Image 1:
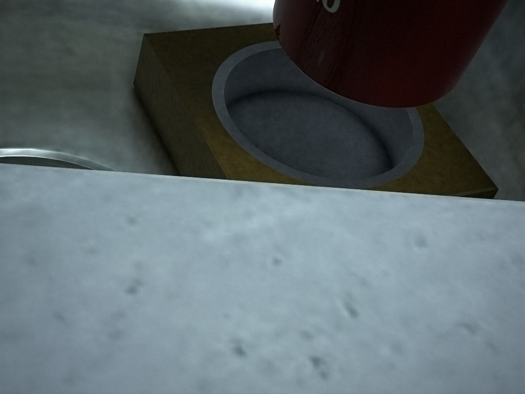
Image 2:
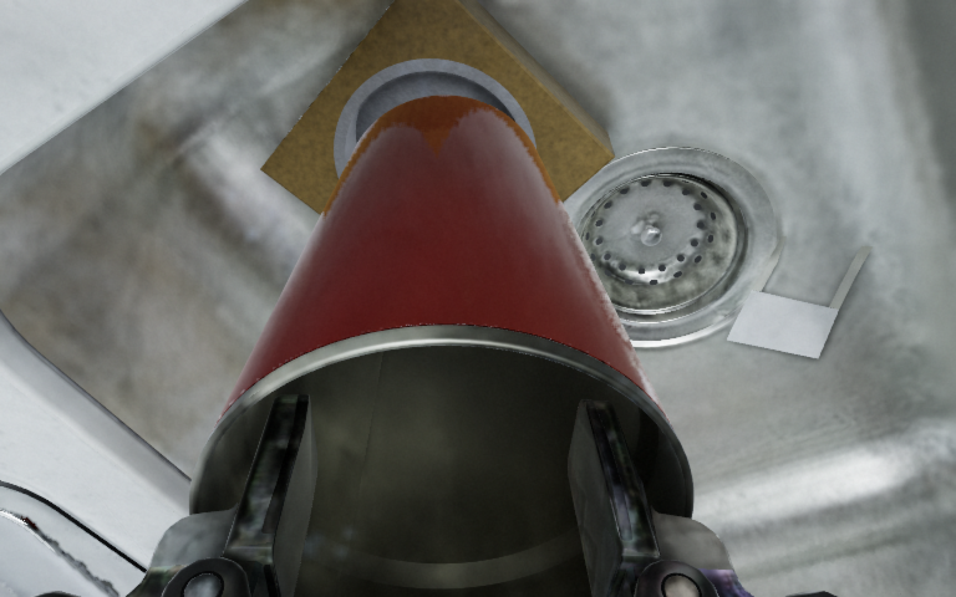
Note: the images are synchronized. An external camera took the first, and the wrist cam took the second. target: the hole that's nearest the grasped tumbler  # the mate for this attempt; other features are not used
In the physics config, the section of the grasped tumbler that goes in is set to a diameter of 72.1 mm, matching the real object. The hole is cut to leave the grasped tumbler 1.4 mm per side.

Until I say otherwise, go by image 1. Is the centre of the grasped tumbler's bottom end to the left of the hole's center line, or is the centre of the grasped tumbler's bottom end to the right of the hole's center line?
Right
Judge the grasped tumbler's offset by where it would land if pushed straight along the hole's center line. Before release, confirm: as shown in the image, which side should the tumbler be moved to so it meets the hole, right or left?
Left
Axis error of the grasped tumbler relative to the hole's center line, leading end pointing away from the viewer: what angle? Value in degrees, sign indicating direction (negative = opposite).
5
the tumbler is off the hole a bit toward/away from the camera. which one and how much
toward, 9.3 mm
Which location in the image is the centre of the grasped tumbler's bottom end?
[368, 39]
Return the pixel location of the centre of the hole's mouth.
[319, 109]
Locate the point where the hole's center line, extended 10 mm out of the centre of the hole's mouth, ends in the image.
[326, 90]
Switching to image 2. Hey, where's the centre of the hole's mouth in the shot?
[435, 162]
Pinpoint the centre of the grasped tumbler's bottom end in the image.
[446, 191]
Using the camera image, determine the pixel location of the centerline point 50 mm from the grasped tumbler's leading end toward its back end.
[446, 265]
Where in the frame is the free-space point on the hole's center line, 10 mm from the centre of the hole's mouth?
[432, 172]
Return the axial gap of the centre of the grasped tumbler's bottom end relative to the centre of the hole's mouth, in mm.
43.7 mm
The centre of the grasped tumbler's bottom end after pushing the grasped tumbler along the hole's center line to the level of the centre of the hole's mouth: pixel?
[455, 144]
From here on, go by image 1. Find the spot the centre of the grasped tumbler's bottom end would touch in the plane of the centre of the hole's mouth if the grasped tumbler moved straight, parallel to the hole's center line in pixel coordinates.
[332, 130]
